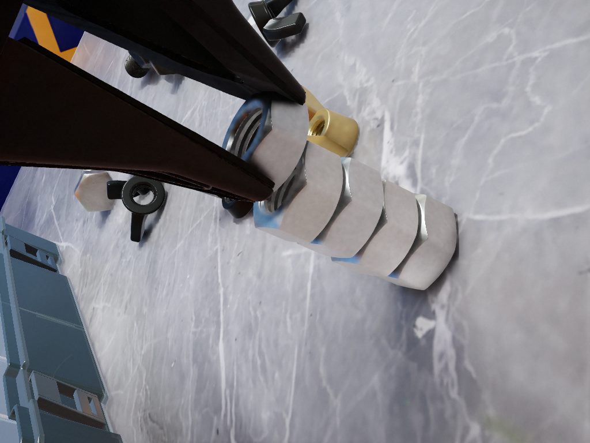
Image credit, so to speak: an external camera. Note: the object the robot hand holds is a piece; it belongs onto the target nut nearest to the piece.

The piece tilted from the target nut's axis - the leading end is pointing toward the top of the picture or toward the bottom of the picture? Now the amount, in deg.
0°
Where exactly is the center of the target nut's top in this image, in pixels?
(277, 182)
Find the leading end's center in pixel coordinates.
(283, 151)
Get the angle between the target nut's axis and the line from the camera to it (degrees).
65°
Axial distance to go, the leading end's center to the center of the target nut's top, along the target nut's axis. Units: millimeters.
1.3 mm
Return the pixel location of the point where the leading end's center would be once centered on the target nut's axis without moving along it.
(272, 180)
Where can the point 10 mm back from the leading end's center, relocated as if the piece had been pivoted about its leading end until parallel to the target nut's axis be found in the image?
(249, 135)
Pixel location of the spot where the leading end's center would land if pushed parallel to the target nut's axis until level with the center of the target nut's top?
(287, 153)
